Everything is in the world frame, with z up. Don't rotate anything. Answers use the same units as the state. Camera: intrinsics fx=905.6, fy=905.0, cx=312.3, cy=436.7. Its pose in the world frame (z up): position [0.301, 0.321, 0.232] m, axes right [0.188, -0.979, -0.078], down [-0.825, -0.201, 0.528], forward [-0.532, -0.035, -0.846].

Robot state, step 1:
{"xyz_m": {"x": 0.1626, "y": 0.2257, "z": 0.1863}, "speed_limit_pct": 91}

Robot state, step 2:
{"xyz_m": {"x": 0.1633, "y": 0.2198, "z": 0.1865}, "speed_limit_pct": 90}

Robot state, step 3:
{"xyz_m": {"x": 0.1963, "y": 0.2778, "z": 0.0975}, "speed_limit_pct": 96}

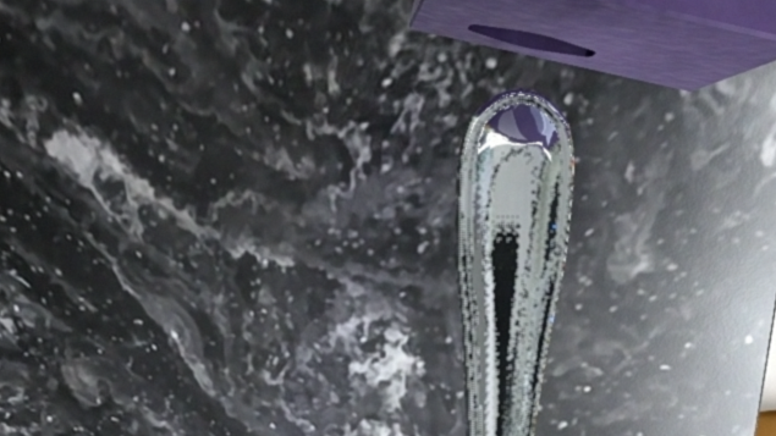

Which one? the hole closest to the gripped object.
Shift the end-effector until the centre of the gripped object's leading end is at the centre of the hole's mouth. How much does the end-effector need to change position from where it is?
{"x": 0.0074, "y": -0.0003, "z": -0.0043}
